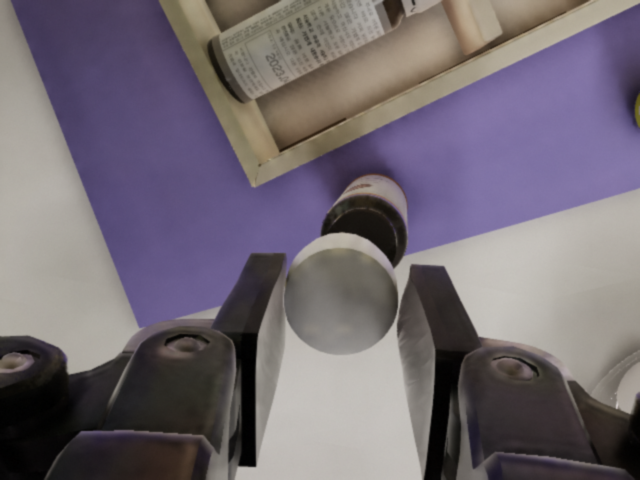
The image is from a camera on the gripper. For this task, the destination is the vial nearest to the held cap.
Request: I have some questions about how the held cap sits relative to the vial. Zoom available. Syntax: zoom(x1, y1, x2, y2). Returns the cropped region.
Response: zoom(230, 140, 440, 350)
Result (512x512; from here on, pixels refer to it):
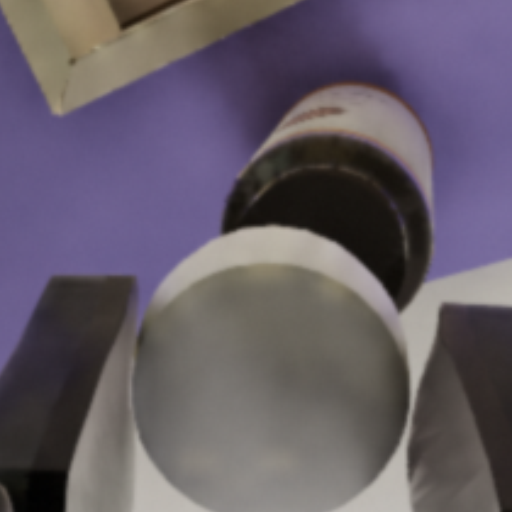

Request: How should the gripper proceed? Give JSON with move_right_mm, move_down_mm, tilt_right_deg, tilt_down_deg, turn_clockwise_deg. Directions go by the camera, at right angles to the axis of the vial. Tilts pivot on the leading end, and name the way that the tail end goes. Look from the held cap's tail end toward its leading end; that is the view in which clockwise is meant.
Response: {"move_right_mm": 1.9, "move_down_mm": -0.7, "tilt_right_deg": -5, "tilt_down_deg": -1, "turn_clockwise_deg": 0}

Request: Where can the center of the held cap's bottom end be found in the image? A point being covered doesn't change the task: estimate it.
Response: (272, 343)

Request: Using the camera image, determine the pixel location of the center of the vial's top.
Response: (318, 259)

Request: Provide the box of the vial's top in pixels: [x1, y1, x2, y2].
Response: [233, 175, 405, 342]

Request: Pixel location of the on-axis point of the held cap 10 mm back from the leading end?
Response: (269, 382)

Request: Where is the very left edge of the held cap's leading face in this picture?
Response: (150, 341)

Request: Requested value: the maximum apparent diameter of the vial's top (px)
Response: 174 px

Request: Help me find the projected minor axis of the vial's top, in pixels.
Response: 167 px

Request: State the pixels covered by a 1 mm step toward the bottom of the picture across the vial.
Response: 9.3

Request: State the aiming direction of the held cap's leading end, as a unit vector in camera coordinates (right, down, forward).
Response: [0.06, -0.23, 0.97]

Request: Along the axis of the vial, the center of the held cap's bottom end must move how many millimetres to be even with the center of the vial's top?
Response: Hard to tell from nearly end-on: about 19 to 34 mm. A side view would help.

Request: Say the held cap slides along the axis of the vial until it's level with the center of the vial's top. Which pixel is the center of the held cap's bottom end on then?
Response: (300, 265)

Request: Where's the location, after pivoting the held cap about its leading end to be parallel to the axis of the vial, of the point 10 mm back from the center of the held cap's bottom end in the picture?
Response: (258, 380)
